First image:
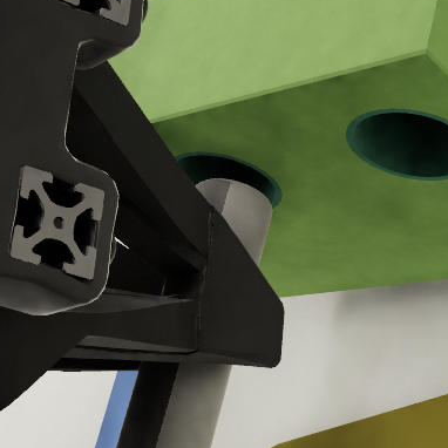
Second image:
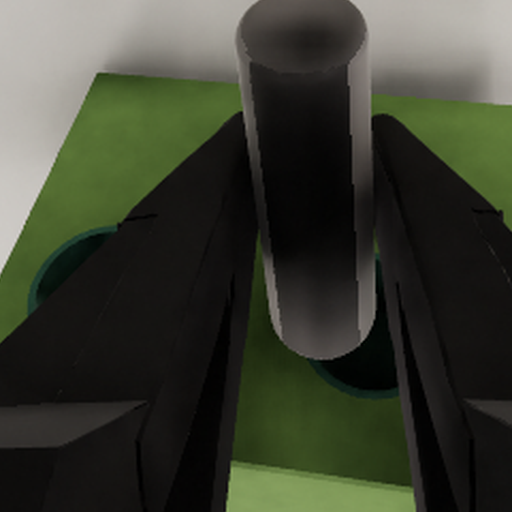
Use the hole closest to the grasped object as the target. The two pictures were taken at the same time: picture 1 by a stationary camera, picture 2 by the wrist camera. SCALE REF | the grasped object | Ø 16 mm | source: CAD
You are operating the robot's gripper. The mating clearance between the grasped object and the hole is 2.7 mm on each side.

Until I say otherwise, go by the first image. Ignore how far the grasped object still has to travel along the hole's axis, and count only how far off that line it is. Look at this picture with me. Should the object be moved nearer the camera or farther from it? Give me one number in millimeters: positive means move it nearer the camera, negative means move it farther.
-7.5 mm

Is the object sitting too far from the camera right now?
No

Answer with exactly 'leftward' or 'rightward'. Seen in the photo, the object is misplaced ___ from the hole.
rightward

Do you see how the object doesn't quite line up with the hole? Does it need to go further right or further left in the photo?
It needs to go further left.
